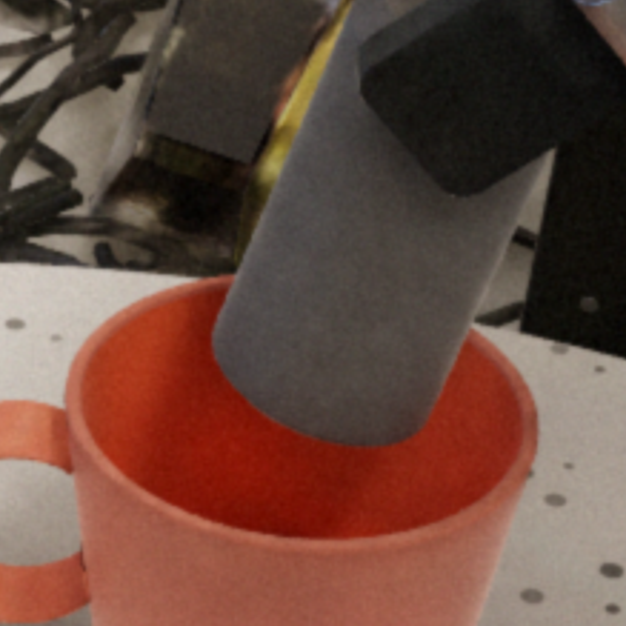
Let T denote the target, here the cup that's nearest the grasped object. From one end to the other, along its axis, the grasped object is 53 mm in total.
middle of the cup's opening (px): (302, 403)
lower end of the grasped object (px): (315, 384)
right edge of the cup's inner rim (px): (524, 427)
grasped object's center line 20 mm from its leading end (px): (374, 252)
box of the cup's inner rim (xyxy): [80, 279, 524, 536]
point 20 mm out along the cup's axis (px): (316, 265)
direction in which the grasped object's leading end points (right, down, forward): [-0.33, 0.81, 0.48]
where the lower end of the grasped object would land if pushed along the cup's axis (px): (312, 413)
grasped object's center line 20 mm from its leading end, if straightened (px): (330, 245)
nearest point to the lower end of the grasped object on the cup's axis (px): (305, 375)
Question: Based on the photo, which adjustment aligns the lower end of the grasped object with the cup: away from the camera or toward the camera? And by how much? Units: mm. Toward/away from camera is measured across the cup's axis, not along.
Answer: 1.8 mm away
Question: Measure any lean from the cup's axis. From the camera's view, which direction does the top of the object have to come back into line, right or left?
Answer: Left
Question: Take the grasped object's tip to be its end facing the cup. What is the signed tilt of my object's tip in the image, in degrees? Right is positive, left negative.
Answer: -15°
